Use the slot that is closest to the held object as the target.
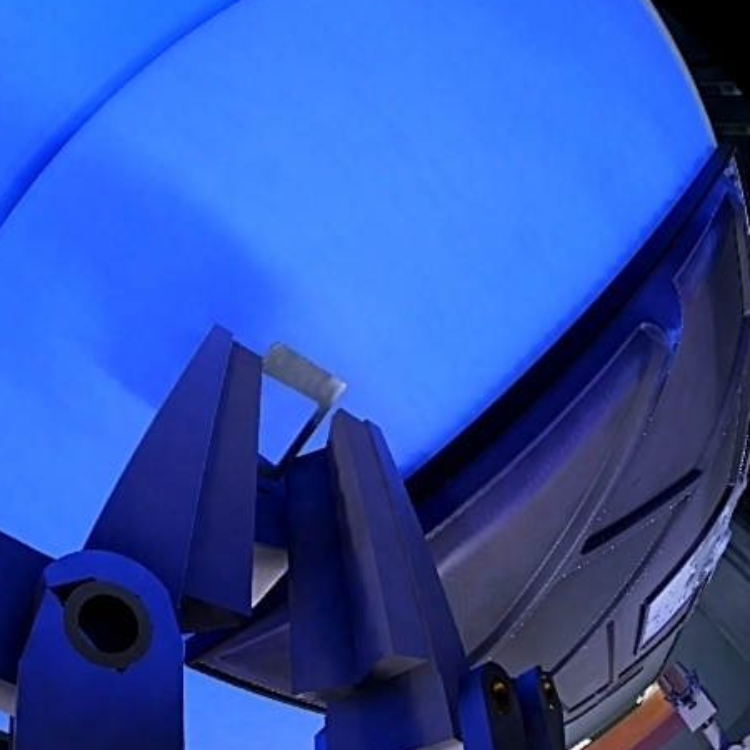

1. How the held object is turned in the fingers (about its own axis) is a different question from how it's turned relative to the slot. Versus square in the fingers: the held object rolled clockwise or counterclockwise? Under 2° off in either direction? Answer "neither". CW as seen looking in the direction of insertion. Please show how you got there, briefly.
Across its leading end, its midline runs from [234, 466] to [276, 481]
Square in the fingers, that would run from [232, 462] to [278, 485]
So it's rolled about 18° counterclockwise
Final answer: counterclockwise
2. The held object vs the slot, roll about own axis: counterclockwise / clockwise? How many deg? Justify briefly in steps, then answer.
Across its leading end, its midline runs from [234, 466] to [276, 481]
Matched to the slot, that would run from [232, 462] to [278, 485]
So it's rolled about 18° counterclockwise
Final answer: 18° counterclockwise
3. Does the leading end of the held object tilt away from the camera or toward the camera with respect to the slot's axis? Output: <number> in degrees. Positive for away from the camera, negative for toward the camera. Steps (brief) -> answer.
If it were straight, the held object would be seen about 66° from end-on
It's seen about 69° from end-on
Its back end leans 69 - 66 = 3° away from the camera, so its leading end points toward the camera
Final answer: -3
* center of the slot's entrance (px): [241, 480]
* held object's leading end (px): [256, 474]
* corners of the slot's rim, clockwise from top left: [214, 465], [267, 490], [268, 495], [214, 470]
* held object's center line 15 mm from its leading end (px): [292, 423]
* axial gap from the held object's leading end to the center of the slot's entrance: 2.3 mm
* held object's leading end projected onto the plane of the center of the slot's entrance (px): [251, 481]
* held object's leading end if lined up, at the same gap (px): [246, 473]
